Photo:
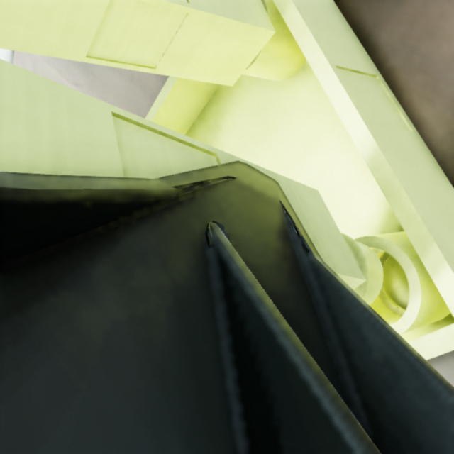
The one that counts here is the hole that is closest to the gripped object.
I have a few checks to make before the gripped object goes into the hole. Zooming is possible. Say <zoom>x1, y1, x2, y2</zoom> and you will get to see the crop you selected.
<zoom>254, 160, 454, 360</zoom>
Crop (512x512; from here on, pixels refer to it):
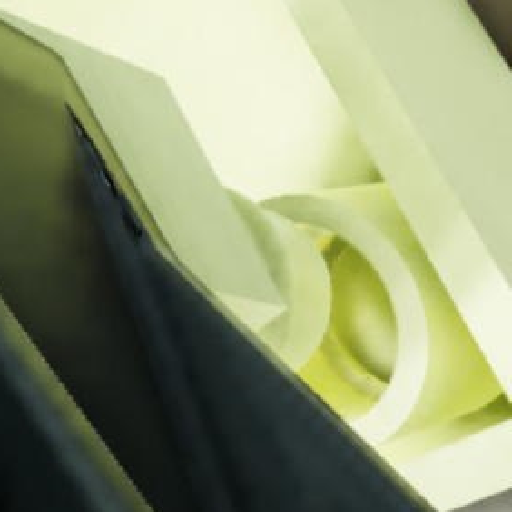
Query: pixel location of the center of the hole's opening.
(302, 325)
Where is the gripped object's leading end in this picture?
(258, 300)
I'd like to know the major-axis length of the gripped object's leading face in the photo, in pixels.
174 px
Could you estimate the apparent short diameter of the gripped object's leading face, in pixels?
145 px
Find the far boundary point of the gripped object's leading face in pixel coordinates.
(188, 315)
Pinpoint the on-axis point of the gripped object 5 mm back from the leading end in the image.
(233, 294)
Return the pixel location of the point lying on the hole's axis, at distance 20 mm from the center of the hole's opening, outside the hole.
(196, 351)
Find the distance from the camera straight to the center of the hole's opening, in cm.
15.0 cm
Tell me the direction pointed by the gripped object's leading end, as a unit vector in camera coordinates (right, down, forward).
[0.76, 0.21, 0.62]
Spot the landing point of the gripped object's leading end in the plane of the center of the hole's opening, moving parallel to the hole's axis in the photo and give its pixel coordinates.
(285, 295)
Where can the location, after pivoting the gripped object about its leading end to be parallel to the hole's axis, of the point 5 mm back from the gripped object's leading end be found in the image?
(232, 306)
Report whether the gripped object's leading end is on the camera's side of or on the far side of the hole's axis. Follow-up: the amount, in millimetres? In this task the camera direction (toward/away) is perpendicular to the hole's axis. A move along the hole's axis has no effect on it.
far side, 1 mm
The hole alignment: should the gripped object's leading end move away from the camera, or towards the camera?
towards
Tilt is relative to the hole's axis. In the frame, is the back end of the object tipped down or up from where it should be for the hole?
up
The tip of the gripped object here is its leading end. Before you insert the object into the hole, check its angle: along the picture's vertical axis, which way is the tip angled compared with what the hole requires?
Down
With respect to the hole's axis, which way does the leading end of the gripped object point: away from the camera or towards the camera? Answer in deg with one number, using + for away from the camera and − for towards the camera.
+6
